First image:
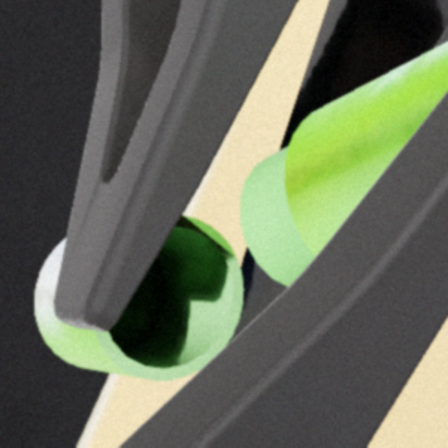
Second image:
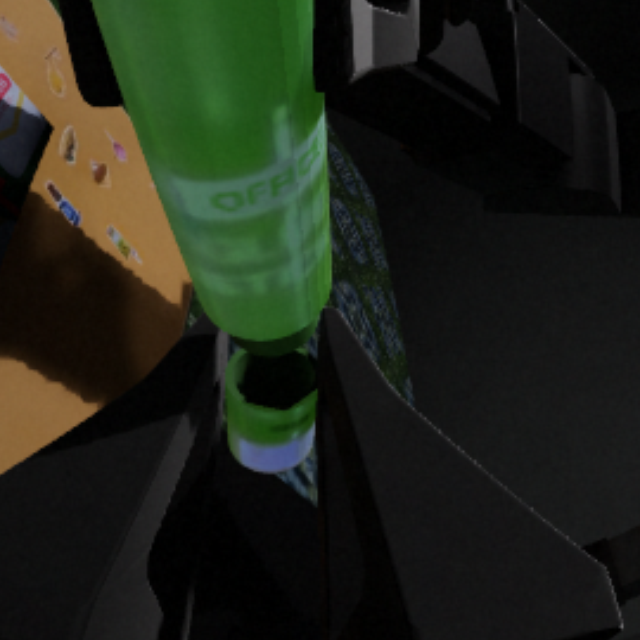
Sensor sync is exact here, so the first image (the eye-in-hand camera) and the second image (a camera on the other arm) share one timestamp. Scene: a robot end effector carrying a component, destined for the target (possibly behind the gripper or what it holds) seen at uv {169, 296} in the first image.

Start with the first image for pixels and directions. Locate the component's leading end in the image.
(295, 220)
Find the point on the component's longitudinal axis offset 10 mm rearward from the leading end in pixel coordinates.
(356, 192)
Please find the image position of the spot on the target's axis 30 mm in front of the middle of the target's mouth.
(276, 299)
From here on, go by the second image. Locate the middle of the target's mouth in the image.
(273, 374)
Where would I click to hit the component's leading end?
(271, 314)
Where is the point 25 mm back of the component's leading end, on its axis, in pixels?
(251, 218)
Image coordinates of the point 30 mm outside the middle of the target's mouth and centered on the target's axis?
(277, 257)
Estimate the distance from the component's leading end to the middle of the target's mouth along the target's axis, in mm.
25.6
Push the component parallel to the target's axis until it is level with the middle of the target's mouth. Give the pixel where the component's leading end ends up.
(268, 409)
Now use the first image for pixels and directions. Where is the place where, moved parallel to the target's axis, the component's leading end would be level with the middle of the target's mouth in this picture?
(204, 227)
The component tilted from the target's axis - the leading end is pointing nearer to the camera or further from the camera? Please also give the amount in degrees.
13° nearer
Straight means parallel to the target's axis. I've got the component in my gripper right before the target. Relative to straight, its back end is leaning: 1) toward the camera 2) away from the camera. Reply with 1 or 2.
2
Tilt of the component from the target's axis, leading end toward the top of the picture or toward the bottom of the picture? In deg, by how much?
14° down
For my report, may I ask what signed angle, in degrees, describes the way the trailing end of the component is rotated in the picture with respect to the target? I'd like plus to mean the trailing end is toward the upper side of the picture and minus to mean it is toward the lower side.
+14°
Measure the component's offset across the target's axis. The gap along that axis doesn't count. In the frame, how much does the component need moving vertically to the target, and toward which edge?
7.8 mm, toward the bottom edge
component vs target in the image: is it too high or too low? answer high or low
high
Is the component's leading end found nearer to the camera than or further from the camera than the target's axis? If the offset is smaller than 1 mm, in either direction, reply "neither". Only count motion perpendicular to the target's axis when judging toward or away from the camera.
Further
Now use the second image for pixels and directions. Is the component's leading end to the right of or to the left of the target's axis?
Left
